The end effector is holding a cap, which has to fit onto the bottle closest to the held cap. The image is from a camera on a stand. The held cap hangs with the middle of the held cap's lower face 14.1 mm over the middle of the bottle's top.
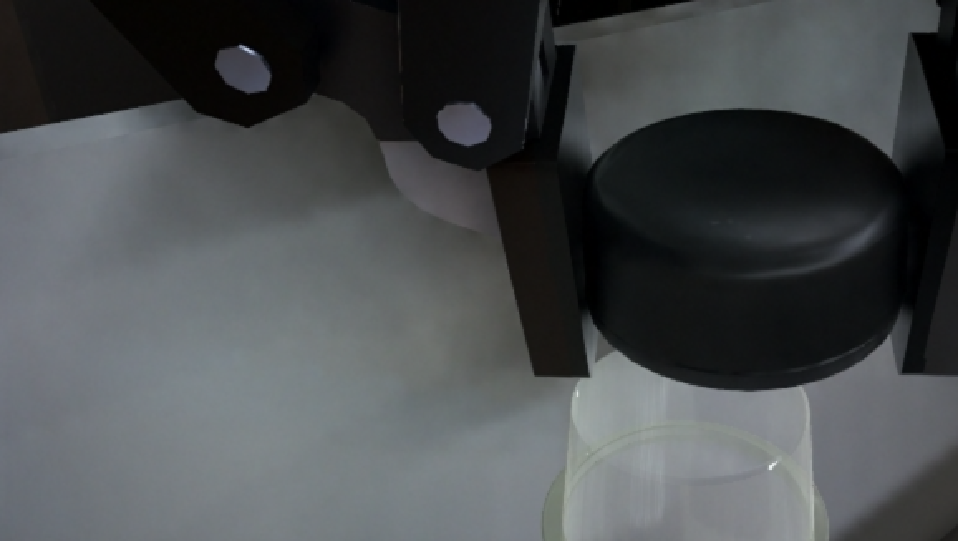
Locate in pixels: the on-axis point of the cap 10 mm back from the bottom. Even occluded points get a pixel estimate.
(740, 217)

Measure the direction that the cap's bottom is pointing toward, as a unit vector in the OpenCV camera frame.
[0.07, 0.84, 0.54]

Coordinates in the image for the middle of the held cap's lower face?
(740, 283)

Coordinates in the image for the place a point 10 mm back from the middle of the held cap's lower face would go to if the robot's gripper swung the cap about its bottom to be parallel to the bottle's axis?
(743, 212)

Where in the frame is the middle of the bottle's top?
(689, 398)

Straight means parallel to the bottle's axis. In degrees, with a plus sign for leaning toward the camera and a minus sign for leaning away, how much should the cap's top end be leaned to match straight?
-7°

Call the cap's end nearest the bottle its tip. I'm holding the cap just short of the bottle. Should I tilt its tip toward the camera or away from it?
Toward the camera.

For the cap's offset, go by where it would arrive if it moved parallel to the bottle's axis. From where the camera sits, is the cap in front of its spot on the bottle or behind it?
behind

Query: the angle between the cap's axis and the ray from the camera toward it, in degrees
53

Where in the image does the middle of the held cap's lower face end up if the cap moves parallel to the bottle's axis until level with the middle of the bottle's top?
(735, 374)

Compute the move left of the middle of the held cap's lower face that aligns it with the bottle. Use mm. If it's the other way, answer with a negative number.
6

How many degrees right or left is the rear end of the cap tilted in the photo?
2° left.

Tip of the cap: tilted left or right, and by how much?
Right by 2°
